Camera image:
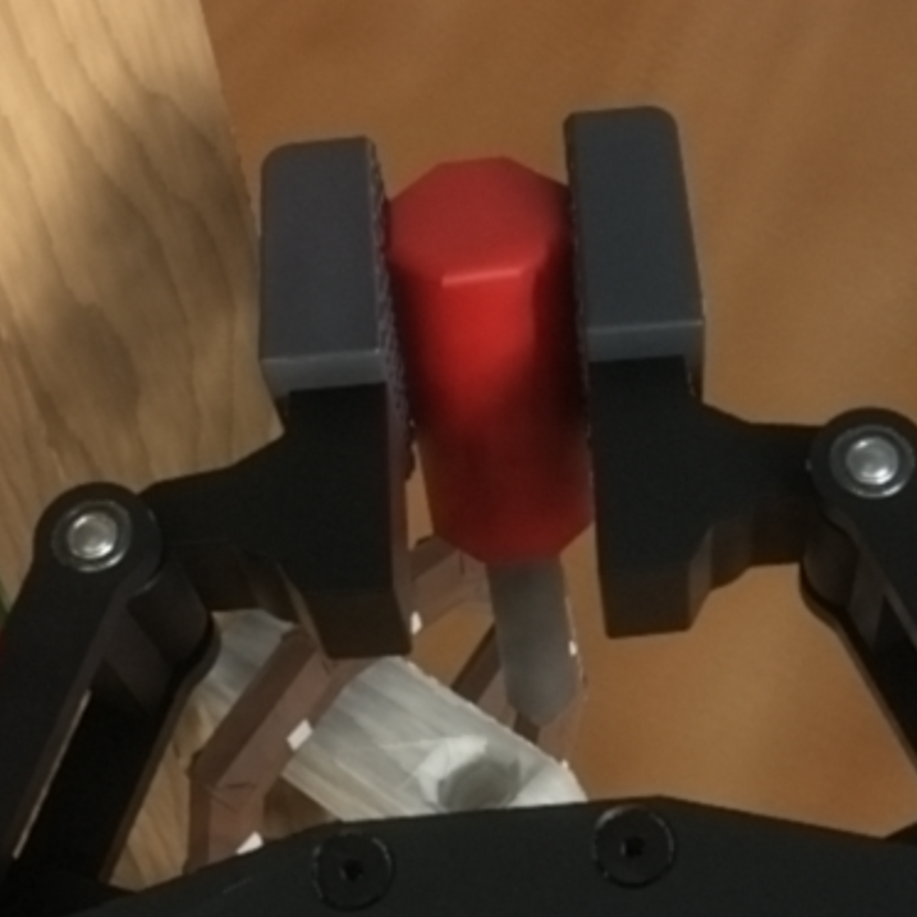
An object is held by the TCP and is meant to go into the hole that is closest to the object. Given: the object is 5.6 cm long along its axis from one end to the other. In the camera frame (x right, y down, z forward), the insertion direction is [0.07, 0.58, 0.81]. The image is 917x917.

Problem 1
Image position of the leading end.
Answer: (544, 715)
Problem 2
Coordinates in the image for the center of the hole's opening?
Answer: (470, 778)
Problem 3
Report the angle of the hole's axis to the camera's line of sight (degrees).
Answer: 32°
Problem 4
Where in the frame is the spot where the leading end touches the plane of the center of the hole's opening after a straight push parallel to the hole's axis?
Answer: (557, 803)
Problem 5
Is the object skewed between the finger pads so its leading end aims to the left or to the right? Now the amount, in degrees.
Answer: left, 1°
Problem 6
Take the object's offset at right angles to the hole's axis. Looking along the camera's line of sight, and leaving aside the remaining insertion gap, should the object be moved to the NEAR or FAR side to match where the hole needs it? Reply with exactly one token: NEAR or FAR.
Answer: FAR
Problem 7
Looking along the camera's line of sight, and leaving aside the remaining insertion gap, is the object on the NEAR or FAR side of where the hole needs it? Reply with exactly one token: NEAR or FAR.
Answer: NEAR
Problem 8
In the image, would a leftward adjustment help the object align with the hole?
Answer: Yes
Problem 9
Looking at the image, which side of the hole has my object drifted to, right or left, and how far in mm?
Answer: Right, 7.6 mm
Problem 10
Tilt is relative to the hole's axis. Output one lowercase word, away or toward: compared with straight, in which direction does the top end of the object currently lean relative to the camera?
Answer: away
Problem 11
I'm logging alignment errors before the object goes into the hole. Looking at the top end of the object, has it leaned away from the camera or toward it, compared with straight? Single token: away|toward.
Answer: away
